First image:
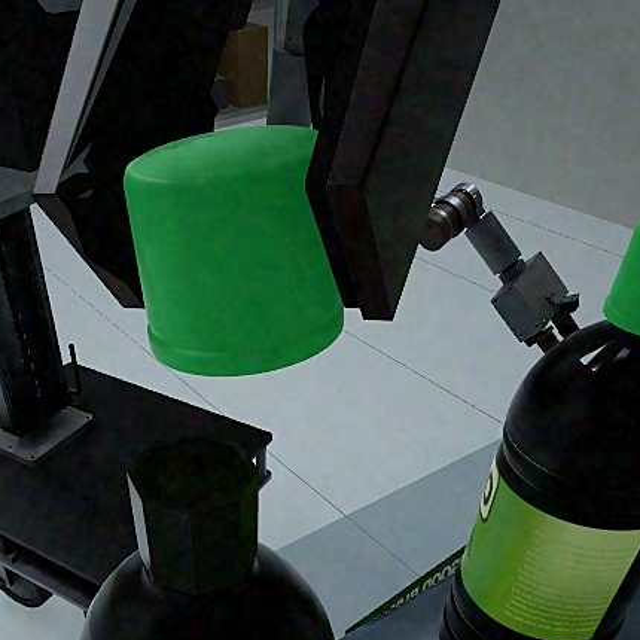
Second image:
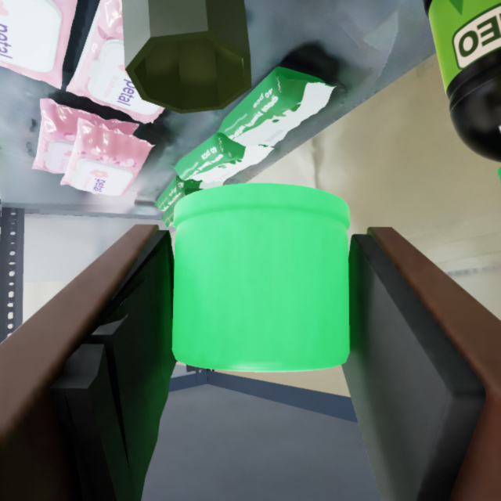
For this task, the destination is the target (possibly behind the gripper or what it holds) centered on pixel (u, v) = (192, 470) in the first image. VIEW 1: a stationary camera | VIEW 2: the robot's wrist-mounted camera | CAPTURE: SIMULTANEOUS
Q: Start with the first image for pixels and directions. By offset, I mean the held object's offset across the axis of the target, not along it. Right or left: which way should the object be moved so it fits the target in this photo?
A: left
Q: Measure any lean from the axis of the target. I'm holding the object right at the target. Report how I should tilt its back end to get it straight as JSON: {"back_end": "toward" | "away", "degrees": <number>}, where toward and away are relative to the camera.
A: {"back_end": "toward", "degrees": 3.9}
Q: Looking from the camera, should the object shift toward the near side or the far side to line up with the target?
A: Far side
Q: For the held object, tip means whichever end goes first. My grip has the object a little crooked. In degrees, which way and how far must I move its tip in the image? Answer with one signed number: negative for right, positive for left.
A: 5.5°
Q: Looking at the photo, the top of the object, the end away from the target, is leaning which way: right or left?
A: left
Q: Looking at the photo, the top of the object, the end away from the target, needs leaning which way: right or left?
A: right
